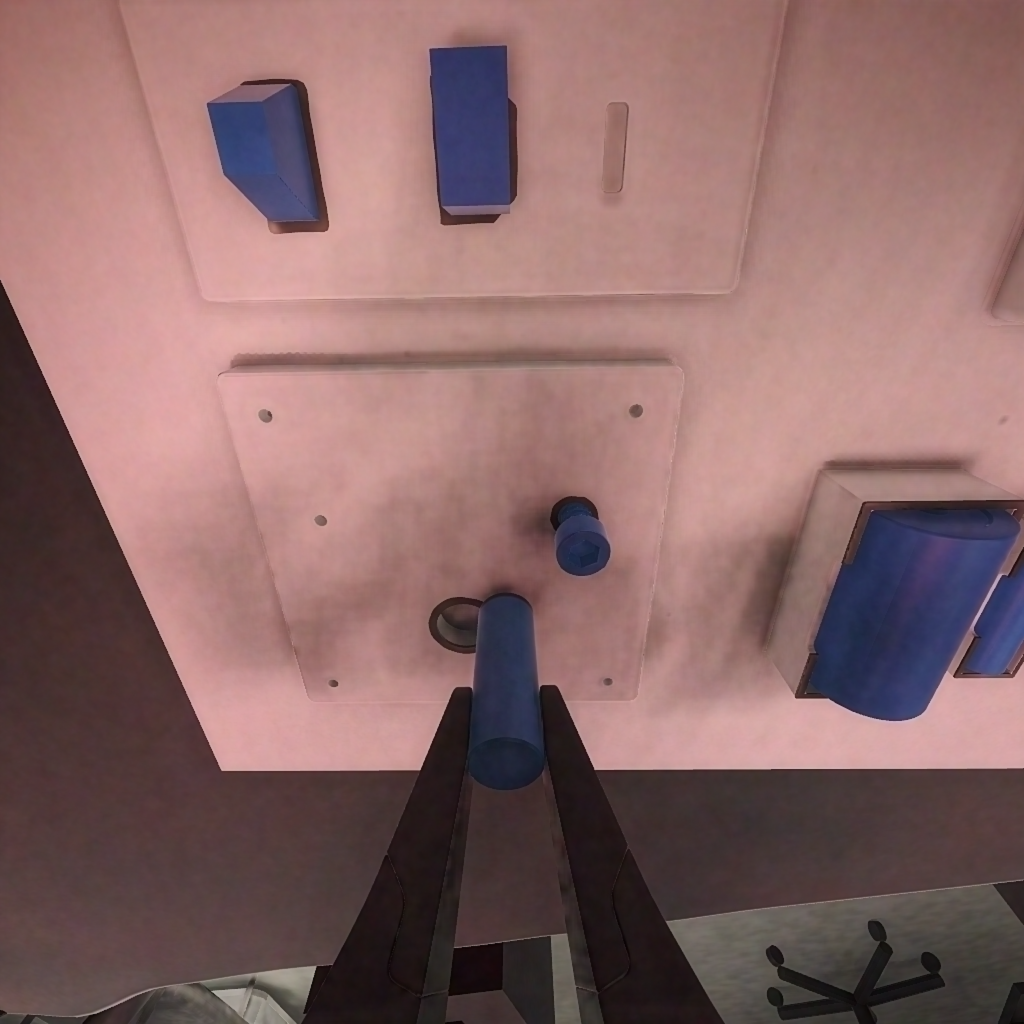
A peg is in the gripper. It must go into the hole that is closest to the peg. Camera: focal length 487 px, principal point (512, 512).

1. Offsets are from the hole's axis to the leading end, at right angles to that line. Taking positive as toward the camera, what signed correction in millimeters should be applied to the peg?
-8.1 mm

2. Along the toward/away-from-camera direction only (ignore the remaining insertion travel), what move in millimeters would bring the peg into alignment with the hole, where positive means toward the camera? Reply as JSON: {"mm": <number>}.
{"mm": -8.1}

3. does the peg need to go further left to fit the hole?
yes
